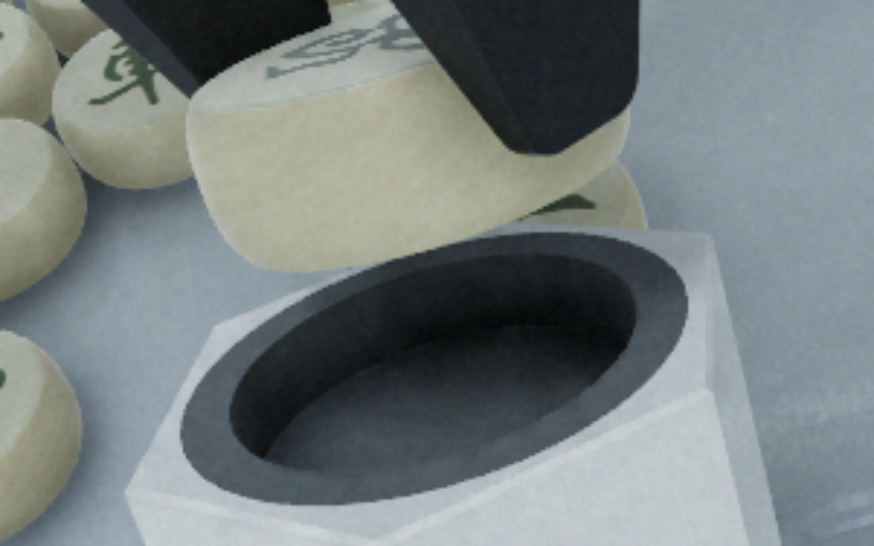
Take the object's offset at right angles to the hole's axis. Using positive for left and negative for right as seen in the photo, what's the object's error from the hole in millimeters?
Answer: -4.3 mm
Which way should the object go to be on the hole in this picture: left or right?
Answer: left
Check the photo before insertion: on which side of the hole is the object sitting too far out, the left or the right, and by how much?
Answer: The right, 4.3 mm
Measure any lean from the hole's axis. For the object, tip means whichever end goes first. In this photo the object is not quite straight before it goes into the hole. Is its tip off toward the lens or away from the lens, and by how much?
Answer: Toward the lens, 6.0°
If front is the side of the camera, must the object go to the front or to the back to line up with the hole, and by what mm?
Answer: To the back, 3.5 mm.
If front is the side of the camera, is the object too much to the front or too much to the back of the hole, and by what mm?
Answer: Too much to the front, 3.5 mm.
